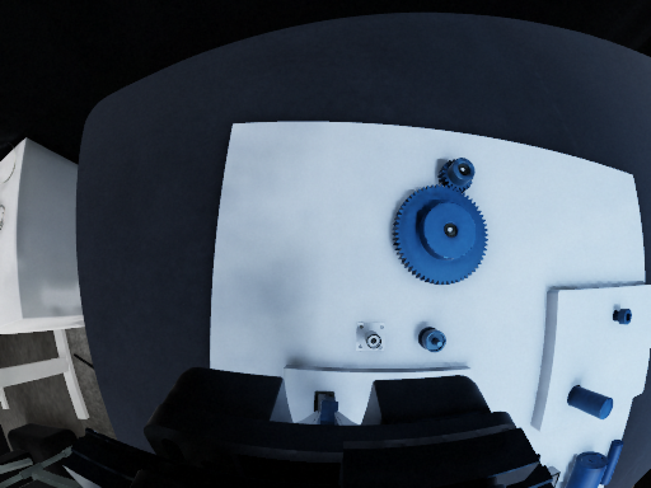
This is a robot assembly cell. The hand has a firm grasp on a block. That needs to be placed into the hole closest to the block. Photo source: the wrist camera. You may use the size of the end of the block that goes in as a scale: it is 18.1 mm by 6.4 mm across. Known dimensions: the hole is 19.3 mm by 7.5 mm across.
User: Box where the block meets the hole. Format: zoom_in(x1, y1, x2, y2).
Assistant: zoom_in(270, 340, 400, 470)
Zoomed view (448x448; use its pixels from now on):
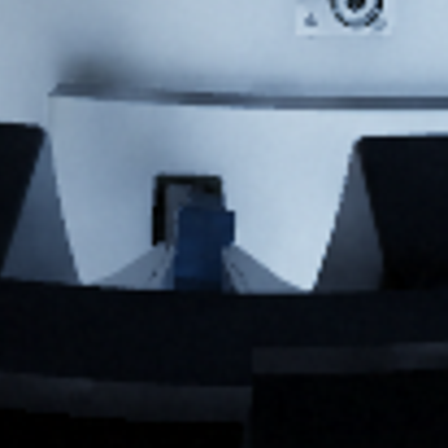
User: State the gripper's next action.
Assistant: Turn the block 6 degrees counterclockwise, as seen from its rear end. Move the block 2 mm left. Then guide it straight in.
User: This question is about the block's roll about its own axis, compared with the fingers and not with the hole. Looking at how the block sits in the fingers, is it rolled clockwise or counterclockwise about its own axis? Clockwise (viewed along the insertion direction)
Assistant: Clockwise
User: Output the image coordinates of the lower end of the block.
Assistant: [198, 238]
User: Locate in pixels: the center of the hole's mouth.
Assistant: [185, 234]
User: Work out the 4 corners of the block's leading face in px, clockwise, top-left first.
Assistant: [188, 190], [225, 195], [209, 285], [173, 280]
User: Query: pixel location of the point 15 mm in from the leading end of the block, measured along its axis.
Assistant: [197, 276]
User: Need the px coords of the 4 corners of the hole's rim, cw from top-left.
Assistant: [166, 184], [210, 186], [204, 283], [161, 281]
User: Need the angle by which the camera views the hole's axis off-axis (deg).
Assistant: 24
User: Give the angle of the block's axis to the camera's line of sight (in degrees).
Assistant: 25
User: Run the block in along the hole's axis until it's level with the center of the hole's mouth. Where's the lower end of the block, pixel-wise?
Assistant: [199, 236]
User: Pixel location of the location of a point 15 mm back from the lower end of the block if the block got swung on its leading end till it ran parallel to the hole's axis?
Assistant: [196, 275]
